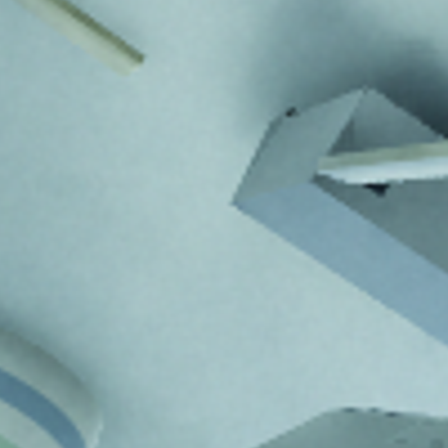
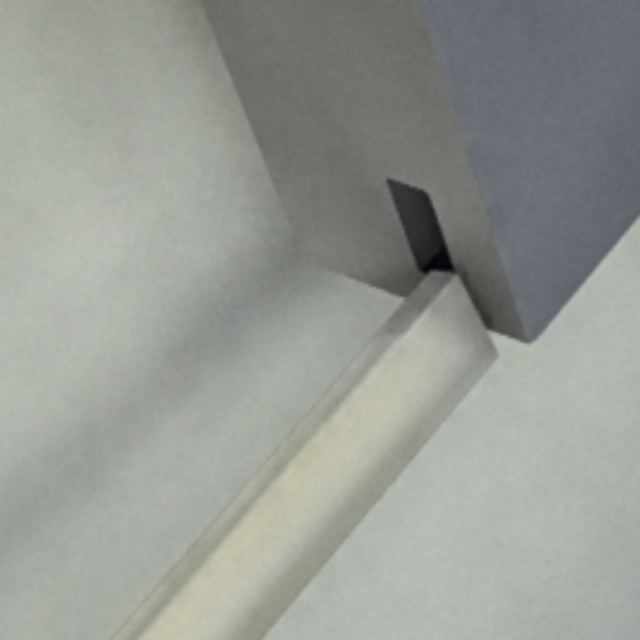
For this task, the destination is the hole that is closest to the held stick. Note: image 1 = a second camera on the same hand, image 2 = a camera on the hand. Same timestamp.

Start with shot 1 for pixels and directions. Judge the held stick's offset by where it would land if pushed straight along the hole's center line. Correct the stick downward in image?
Yes
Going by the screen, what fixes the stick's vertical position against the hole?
Bring it lower
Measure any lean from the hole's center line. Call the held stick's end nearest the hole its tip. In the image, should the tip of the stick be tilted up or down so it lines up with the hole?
down
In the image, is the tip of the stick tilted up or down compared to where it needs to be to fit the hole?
up
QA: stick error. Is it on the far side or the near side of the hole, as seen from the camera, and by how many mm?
Near side, 5 mm
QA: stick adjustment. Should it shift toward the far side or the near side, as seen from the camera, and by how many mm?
Far side, 5 mm
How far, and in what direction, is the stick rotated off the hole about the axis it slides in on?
14 degrees counterclockwise
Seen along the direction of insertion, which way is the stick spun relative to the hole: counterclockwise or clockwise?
It's spun counterclockwise.
